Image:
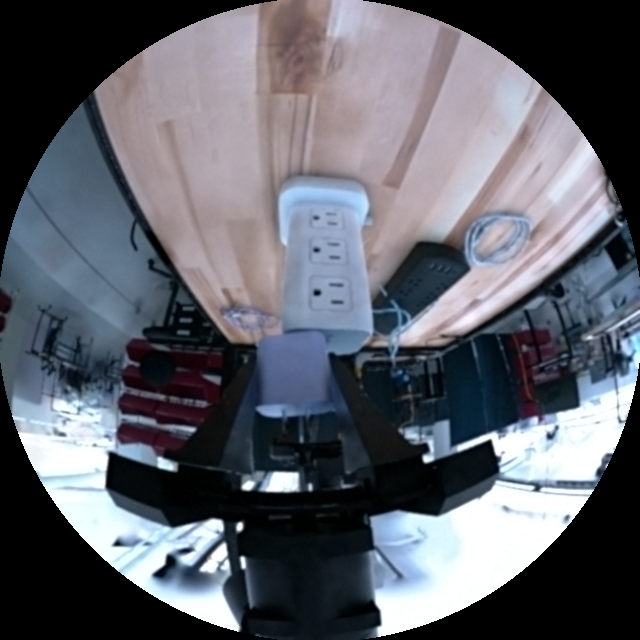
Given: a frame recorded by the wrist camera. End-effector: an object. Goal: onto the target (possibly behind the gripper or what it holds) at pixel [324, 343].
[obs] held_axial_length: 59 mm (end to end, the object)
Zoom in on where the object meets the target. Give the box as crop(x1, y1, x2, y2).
crop(100, 210, 430, 540)
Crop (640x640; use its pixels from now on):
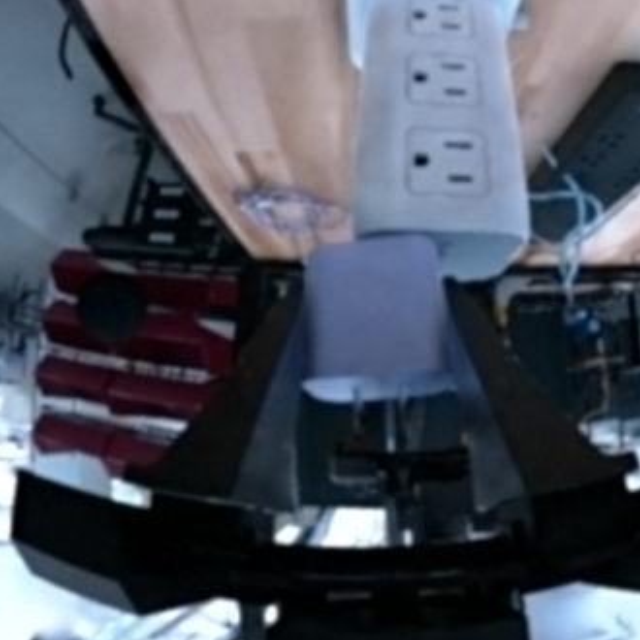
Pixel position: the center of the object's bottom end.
(373, 261)
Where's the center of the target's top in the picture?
(435, 258)
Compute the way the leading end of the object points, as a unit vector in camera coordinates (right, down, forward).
[-0.10, -0.79, 0.61]
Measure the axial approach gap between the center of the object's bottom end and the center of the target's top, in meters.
0.0060 m
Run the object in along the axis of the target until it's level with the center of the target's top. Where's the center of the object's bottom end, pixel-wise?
(373, 243)
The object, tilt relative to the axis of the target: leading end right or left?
left
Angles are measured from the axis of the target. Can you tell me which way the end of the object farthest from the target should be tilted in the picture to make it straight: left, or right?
Left
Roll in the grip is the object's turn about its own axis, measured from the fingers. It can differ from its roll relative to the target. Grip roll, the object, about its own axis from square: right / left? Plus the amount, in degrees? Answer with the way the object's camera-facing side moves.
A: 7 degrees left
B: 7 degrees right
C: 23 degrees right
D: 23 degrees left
A
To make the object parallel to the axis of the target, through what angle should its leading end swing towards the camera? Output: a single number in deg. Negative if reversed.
14
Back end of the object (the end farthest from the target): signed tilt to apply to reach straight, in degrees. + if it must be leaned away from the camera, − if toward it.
14°
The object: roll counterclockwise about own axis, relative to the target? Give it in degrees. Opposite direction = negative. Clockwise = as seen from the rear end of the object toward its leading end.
8
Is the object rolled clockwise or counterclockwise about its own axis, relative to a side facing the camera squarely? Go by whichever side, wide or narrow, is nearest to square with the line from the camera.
counterclockwise
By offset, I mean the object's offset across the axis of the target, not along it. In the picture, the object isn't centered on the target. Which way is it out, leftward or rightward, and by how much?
Leftward, 21.9 mm
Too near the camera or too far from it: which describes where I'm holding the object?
Too near the camera.
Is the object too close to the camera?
Yes.
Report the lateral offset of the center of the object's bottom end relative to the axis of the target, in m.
0.0272 m
